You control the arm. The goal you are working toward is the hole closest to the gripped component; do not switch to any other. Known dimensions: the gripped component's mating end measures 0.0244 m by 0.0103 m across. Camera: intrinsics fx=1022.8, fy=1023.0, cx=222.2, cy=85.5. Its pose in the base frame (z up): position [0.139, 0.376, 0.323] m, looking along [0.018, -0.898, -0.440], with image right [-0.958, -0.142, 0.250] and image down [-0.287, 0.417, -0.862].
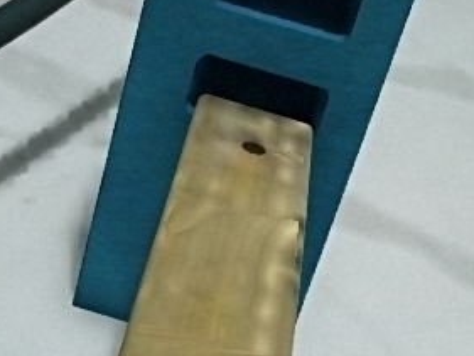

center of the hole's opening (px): (256, 101)
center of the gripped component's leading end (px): (251, 126)
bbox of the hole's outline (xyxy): [182, 51, 331, 150]
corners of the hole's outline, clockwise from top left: (199, 51), (331, 90), (311, 150), (182, 111)
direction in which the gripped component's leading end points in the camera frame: [0.12, -0.40, 0.91]
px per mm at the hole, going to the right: 4.7
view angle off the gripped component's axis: 26°
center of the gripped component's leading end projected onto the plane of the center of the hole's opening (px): (255, 110)
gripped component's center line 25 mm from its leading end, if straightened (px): (235, 187)
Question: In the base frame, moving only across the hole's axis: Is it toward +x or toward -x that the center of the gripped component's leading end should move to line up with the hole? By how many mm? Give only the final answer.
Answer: 0.5 mm +x
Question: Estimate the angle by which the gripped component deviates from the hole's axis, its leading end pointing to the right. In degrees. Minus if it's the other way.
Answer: -1
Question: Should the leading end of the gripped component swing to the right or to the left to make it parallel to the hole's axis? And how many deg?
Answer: 1° right
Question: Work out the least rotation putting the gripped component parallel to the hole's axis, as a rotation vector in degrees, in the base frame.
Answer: [-2, 0, -1]
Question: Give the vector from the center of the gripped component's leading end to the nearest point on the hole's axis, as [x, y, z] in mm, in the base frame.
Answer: [0.5, 0.0, 2.2]
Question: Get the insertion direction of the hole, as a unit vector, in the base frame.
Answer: [0.00, -1.00, 0.00]
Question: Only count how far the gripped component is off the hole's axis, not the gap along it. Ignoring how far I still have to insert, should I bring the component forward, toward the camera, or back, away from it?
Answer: I should bring it forward.
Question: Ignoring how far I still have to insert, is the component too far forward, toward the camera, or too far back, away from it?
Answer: It's too far back.
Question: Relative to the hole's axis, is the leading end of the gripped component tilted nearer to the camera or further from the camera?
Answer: further
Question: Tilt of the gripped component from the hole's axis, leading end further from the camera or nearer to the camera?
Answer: further
